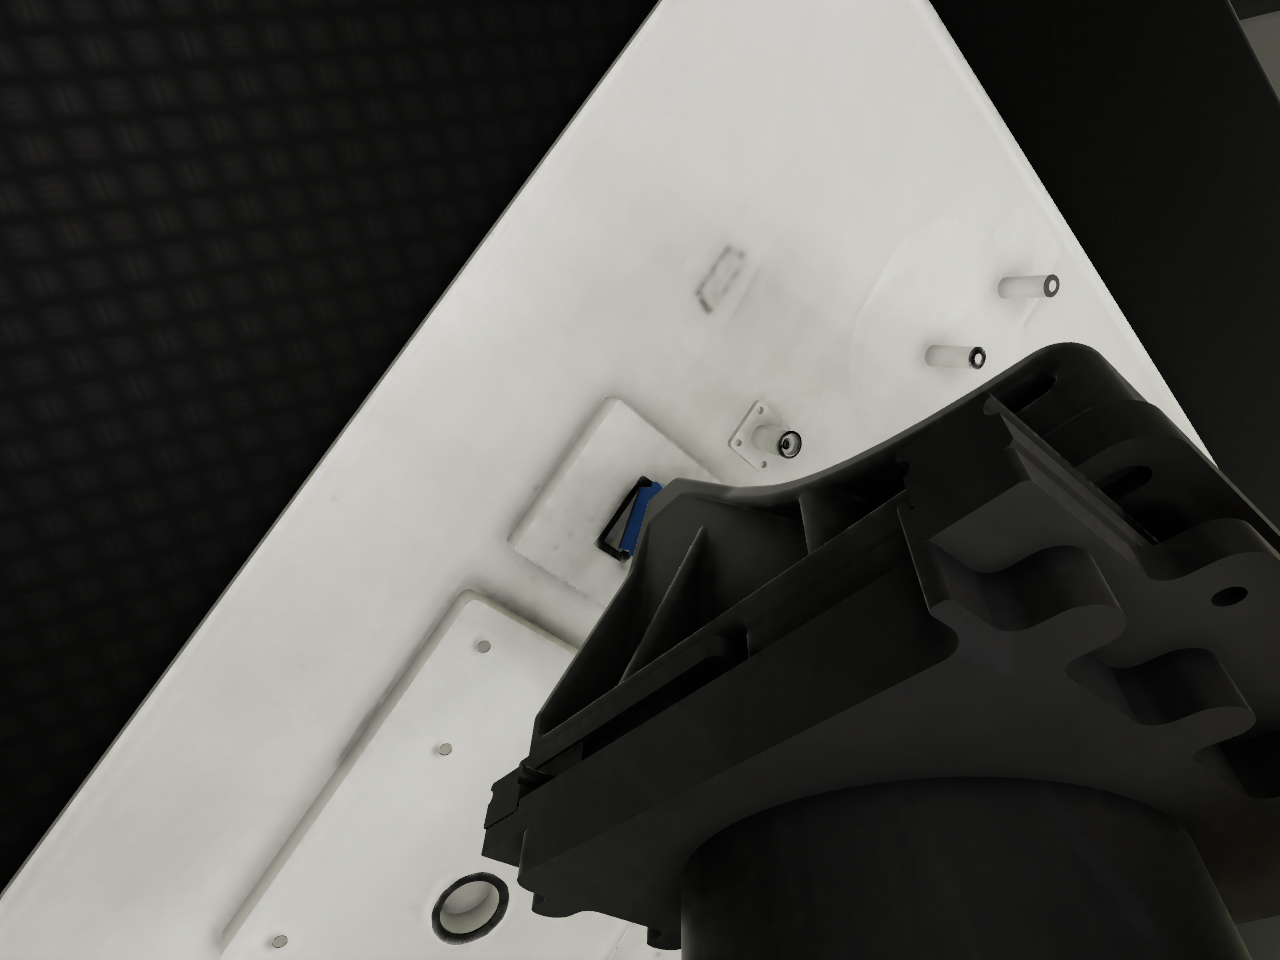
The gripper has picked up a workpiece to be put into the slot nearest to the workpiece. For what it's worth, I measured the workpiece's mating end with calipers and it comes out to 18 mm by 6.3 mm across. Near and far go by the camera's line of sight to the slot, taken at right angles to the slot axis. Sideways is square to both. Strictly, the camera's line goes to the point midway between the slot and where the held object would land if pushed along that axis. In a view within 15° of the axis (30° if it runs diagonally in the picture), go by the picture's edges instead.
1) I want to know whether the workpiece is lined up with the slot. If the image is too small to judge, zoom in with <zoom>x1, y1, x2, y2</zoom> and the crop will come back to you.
<zoom>590, 450, 710, 570</zoom>
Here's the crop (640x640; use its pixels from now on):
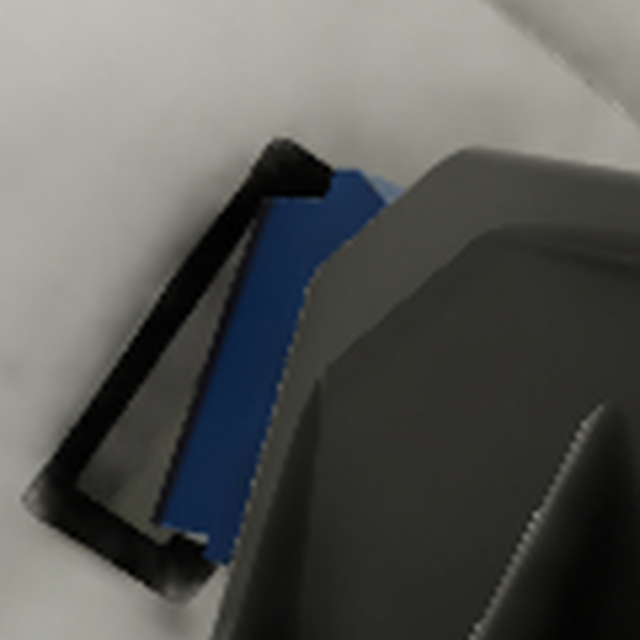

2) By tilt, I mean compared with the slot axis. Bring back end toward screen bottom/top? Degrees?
Toward screen bottom, 9°

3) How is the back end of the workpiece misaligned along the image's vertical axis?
Tilted up

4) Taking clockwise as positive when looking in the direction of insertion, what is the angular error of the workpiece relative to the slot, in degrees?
-12°

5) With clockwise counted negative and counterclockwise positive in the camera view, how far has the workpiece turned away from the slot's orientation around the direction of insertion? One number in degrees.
+12°

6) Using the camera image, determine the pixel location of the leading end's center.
(257, 378)

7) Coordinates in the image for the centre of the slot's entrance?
(223, 369)

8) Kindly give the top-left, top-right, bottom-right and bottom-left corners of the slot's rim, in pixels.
(276, 186), (371, 257), (170, 553), (71, 485)

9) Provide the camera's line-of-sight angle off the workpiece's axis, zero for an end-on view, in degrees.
26°

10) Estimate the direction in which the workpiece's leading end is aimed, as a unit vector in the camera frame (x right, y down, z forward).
[-0.44, -0.01, 0.90]

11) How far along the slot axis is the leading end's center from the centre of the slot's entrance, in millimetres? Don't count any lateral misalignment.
4.5 mm

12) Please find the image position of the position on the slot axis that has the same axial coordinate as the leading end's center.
(260, 390)

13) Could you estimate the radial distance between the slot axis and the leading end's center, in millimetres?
0.7 mm
